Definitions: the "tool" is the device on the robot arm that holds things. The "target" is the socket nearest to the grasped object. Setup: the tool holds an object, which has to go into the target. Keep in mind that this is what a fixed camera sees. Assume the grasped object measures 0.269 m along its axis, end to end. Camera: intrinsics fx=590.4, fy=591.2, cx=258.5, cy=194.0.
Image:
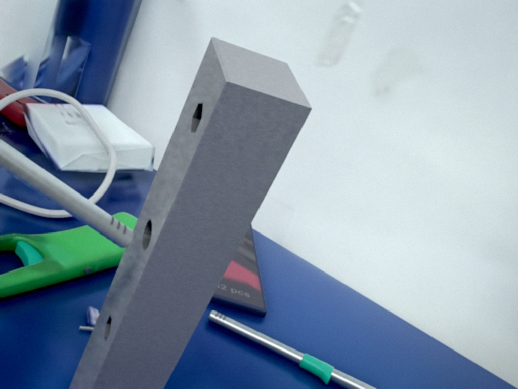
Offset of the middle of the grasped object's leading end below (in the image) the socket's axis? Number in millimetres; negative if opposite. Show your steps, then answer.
Leading end at [128, 240], socket at [147, 234]
Gap along the axis ≈ 6.1 mm
Pushed straight in, it lands at [146, 244]
Its miss has a component of 9.3 px toward the bottom of the picture
Scale that way ≈ 2.96 px/mm
Offset = 9.3 / 2.96 = 3.1 mm
So: 3.1

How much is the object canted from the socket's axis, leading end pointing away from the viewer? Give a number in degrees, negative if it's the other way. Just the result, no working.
13

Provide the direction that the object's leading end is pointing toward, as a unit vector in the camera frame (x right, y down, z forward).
[0.67, 0.54, 0.51]
